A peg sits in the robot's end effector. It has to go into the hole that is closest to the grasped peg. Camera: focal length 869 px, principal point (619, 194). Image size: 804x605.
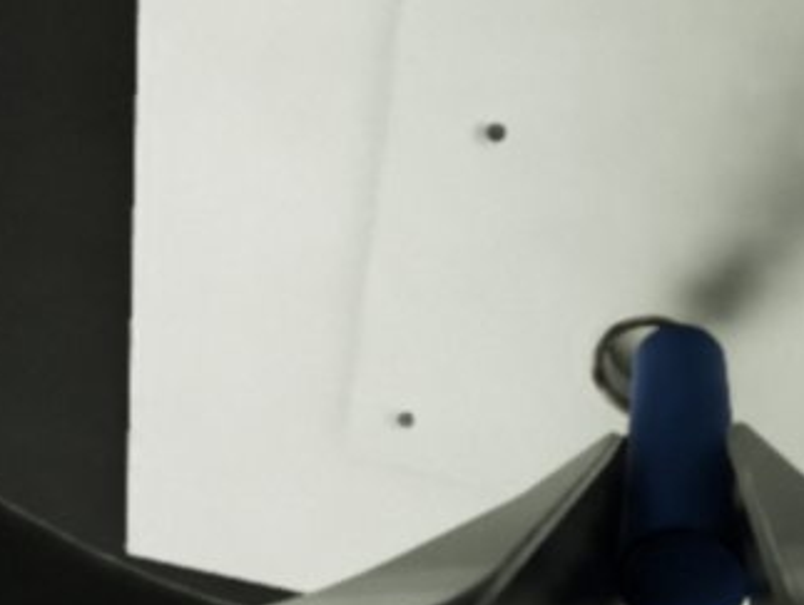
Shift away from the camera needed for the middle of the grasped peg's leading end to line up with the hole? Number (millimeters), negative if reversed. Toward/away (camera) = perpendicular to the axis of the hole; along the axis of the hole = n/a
8.0
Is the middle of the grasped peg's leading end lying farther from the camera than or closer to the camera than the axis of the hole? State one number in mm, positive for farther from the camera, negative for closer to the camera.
-8.0
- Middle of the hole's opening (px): (650, 368)
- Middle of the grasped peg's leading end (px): (679, 363)
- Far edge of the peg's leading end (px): (677, 403)
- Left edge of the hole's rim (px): (603, 365)
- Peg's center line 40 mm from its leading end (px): (681, 528)
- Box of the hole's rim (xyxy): [603, 326, 697, 408]
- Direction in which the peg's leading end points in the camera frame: [0.06, -0.34, 0.94]
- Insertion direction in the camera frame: [0.07, -0.33, 0.94]
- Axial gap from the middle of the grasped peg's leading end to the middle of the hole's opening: 11.5 mm
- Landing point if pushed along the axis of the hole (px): (679, 331)
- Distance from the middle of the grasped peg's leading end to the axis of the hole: 9.5 mm
